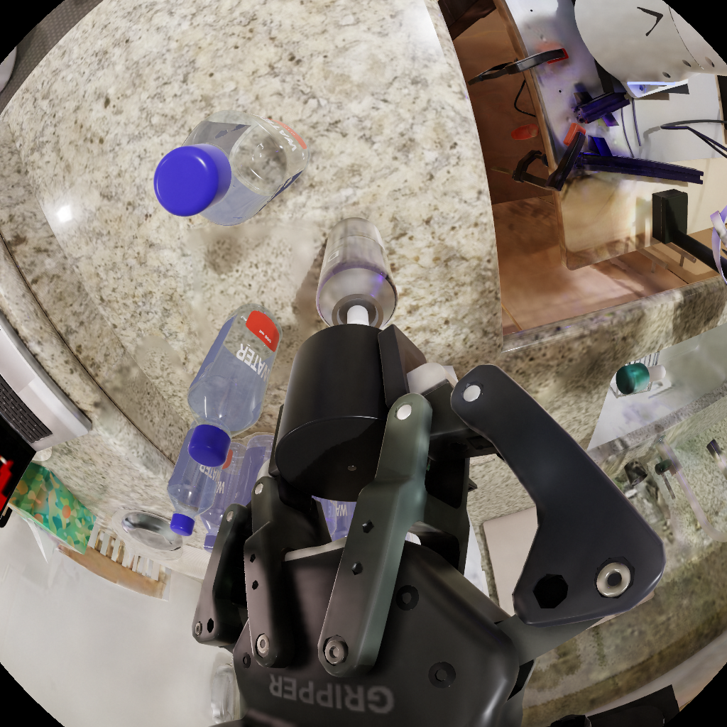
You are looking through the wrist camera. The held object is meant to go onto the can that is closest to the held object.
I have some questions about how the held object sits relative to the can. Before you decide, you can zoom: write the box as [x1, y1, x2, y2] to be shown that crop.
[250, 290, 420, 460]
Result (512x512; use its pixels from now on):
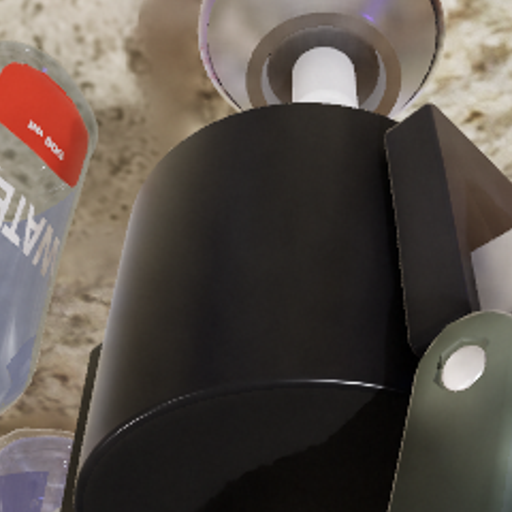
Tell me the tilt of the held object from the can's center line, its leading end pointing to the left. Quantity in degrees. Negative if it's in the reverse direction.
-1
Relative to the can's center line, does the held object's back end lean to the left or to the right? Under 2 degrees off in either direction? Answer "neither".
neither
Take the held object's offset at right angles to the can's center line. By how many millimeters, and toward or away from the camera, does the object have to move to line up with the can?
4.4 mm away from the camera.
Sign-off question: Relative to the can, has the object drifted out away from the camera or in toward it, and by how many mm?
In toward the camera, 4.4 mm
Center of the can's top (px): [325, 121]
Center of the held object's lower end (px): [306, 254]
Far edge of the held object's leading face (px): [311, 375]
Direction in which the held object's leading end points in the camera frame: [-0.03, -0.63, 0.78]
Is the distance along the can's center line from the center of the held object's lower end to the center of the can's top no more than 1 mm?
No
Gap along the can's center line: 41.5 mm
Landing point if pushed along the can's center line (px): [304, 101]
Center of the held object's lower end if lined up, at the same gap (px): [331, 276]
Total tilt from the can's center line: 1 degree
